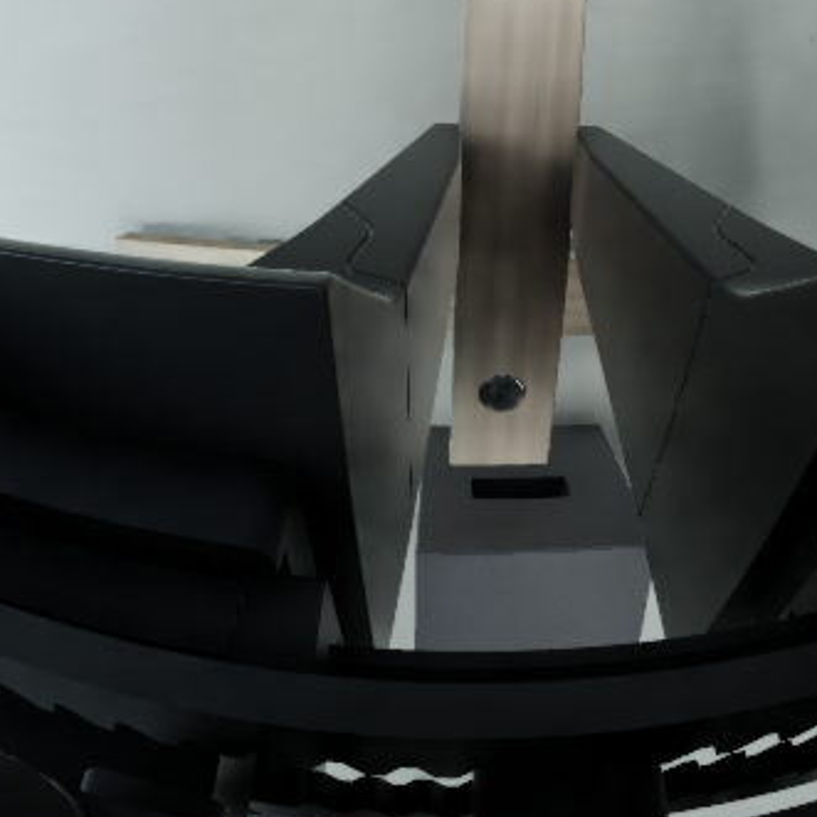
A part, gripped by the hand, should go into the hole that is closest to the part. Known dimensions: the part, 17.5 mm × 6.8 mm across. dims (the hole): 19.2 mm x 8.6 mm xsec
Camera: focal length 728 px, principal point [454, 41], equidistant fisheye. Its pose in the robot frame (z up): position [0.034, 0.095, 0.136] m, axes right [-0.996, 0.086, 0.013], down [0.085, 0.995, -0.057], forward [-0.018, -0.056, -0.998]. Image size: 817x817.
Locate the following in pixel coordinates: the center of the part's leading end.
[498, 454]
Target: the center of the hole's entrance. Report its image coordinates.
[520, 488]
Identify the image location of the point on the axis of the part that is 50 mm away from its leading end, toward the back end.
[513, 211]
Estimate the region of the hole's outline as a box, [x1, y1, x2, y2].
[470, 476, 571, 499]
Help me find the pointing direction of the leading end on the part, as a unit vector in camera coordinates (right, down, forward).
[-0.02, 0.99, 0.17]
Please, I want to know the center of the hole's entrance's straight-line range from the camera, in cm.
15.4 cm
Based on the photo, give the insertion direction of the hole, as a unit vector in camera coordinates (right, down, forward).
[-0.03, 1.00, -0.06]
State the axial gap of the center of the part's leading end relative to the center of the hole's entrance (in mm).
13 mm
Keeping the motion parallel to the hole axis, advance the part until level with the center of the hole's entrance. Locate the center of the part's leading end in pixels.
[495, 509]
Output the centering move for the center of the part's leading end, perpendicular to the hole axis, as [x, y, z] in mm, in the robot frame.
[-5.4, 0.6, -7.9]
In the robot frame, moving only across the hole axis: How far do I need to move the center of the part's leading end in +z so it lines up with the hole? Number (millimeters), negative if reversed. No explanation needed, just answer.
-8
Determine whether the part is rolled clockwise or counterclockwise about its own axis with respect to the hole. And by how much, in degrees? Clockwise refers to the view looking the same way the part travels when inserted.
Clockwise, 0.1°
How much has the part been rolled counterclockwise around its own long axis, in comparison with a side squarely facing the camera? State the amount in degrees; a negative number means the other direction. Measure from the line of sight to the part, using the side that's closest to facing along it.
+5.6
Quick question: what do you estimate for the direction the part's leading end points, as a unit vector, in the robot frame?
[0.10, 0.97, -0.23]
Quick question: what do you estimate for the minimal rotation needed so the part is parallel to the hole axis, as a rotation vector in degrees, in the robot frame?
[13, -1, 0]
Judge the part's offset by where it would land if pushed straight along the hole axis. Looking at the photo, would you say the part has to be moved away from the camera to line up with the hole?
Yes
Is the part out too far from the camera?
No
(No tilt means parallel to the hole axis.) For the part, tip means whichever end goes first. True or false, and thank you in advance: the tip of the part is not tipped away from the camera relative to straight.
False
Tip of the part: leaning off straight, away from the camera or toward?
Away
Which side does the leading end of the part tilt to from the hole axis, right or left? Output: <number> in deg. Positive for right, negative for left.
-1.1
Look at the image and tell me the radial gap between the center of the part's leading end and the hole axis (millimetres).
10 mm
